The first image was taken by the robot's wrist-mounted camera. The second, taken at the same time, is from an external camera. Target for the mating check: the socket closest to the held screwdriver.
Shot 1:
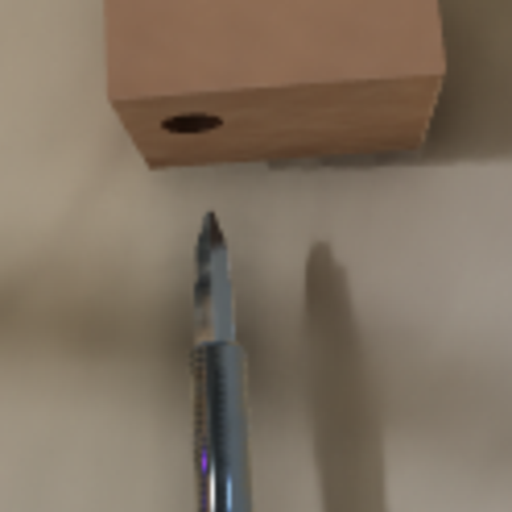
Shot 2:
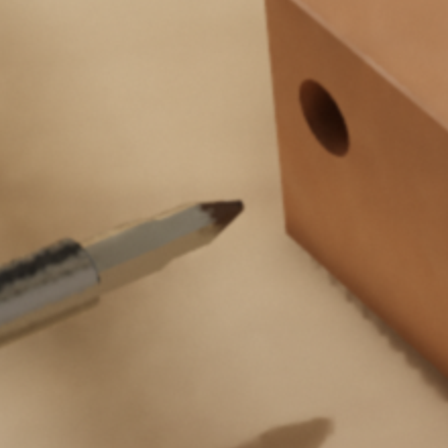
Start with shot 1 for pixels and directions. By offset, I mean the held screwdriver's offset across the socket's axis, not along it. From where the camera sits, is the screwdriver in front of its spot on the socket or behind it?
behind
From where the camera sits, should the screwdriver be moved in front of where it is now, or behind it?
in front
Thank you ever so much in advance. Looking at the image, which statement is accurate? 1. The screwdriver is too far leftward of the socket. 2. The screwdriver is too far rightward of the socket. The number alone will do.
2
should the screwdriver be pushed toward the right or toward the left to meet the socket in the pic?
toward the left
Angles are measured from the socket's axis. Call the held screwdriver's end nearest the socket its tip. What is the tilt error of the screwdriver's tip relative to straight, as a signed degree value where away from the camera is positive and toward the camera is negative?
+5°
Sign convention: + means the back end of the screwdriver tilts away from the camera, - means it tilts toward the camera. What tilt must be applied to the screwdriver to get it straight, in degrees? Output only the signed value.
+5
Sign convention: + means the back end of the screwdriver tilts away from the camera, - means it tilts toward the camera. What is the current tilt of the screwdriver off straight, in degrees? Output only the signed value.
-5
